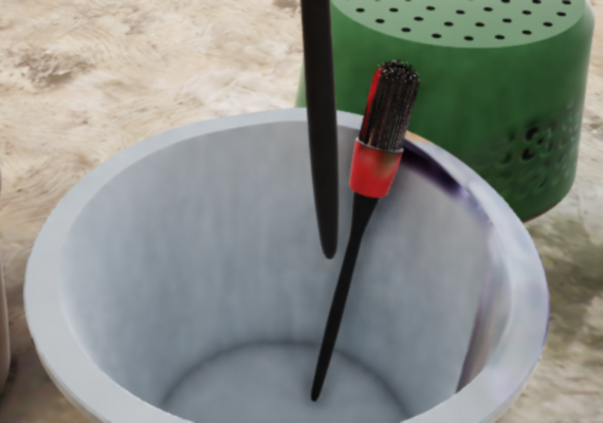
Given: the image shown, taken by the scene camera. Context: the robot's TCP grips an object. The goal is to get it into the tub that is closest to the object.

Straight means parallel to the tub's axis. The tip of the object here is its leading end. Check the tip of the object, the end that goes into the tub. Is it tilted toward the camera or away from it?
Toward the camera
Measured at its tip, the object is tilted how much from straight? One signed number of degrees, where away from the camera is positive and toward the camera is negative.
-3°
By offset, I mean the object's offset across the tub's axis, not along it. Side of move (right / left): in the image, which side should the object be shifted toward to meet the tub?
Left
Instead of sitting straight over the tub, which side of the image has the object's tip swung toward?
Right
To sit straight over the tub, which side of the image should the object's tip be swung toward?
Left
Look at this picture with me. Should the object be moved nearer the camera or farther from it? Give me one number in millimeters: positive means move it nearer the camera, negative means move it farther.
-21.0 mm
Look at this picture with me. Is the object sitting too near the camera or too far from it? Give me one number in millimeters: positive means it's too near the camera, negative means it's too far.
+21.0 mm
